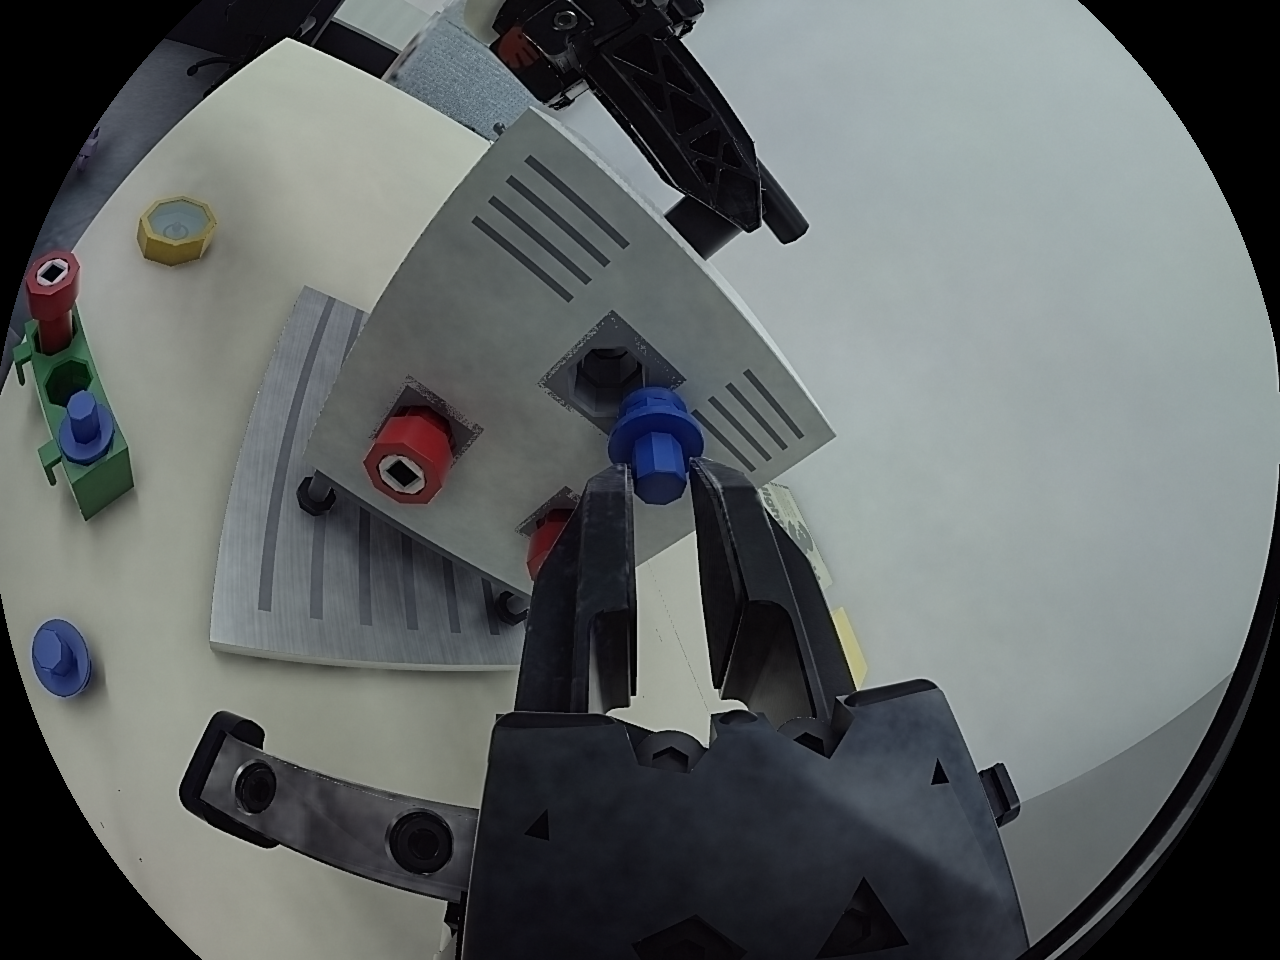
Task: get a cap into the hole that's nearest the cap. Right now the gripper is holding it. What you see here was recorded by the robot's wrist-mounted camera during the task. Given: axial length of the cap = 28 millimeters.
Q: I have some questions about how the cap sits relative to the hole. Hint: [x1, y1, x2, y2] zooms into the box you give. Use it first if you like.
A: [480, 290, 760, 570]
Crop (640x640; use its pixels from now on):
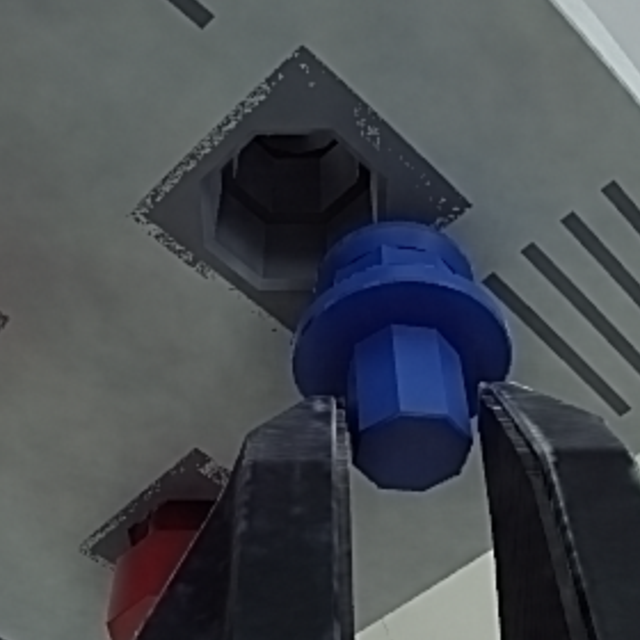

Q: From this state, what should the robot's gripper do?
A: Tilt the cap's rear end 5 deg towards the camera, pivoting on its leading end. Shift the cap 11 mm left and 8 mm towards the camera. Then push it straight in.

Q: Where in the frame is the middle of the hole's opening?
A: [293, 210]

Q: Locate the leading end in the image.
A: [393, 275]

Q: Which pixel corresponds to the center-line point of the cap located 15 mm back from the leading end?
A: [402, 363]

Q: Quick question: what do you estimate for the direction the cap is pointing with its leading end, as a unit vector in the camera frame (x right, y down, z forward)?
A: [-0.05, -0.72, 0.69]

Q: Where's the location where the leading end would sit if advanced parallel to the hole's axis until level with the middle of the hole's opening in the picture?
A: [392, 266]
